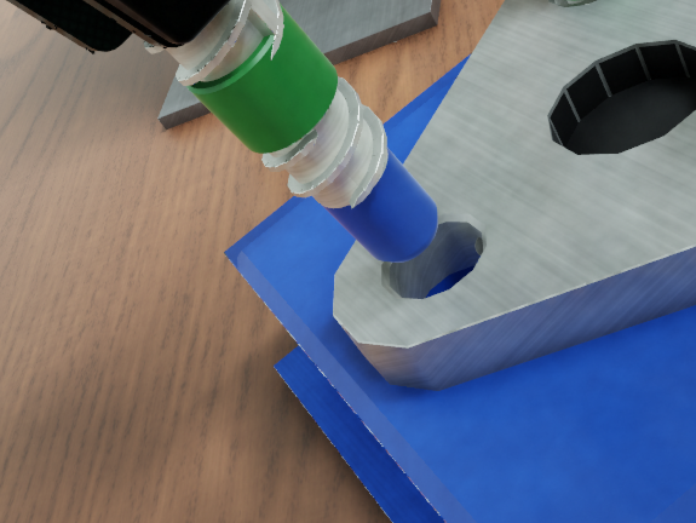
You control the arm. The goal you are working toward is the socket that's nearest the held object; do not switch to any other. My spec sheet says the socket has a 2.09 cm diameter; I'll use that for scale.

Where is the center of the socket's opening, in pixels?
[432, 255]
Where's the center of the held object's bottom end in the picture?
[409, 235]
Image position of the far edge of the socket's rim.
[414, 228]
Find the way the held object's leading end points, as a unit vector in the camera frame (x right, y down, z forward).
[0.54, 0.50, 0.68]
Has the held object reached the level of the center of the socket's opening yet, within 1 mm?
no
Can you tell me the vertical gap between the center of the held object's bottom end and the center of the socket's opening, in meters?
0.010 m
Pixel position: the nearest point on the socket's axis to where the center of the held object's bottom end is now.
[410, 221]
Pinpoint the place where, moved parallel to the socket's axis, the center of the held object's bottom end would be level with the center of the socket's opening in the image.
[432, 269]
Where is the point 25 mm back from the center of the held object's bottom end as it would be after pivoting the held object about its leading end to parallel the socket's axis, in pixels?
[347, 139]
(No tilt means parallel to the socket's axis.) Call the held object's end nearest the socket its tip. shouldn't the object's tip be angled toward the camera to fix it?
yes
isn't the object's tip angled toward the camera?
no
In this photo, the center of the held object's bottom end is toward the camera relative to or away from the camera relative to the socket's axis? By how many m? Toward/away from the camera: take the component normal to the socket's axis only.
toward, 0.004 m
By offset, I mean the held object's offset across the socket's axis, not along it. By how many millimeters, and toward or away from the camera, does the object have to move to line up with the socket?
4 mm away from the camera.
